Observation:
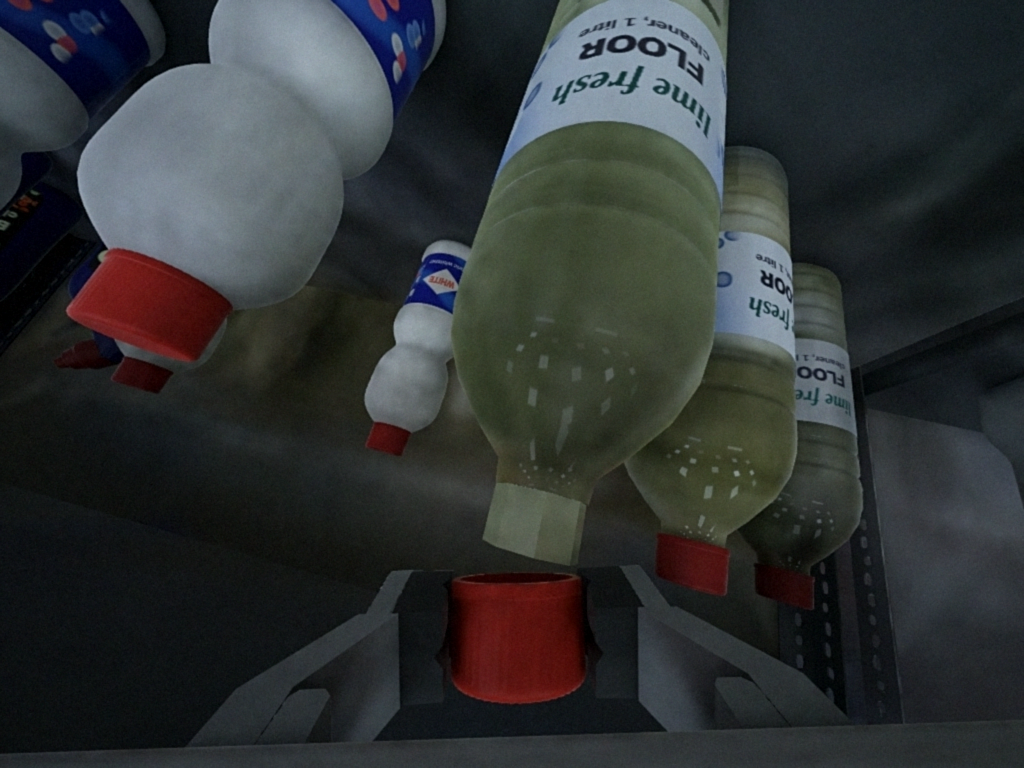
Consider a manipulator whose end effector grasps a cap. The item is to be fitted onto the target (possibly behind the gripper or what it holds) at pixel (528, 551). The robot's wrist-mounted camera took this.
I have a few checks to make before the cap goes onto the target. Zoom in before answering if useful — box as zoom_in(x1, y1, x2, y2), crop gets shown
zoom_in(440, 530, 650, 740)
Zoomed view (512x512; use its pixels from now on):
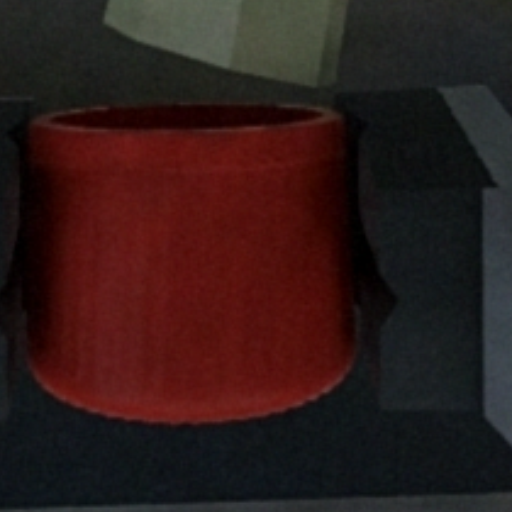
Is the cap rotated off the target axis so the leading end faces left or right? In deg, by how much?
left, 15 degrees
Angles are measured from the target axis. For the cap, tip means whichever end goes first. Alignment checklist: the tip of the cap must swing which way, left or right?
right
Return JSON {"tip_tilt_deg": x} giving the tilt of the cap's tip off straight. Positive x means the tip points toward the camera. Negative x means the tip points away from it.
{"tip_tilt_deg": -4}
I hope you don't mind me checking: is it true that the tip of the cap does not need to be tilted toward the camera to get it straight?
No
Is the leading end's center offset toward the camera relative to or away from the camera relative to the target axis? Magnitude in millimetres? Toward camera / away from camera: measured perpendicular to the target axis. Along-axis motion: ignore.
Can't tell exactly from this view: somewhere between 9.0 mm toward and 3.0 mm away. A closer look or another angle would help.
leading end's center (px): [186, 115]
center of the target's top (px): [216, 52]
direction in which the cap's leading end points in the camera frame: [-0.02, -0.91, 0.42]
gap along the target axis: 5.6 mm
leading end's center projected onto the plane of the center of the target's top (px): [199, 54]
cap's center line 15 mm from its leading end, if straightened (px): [148, 294]
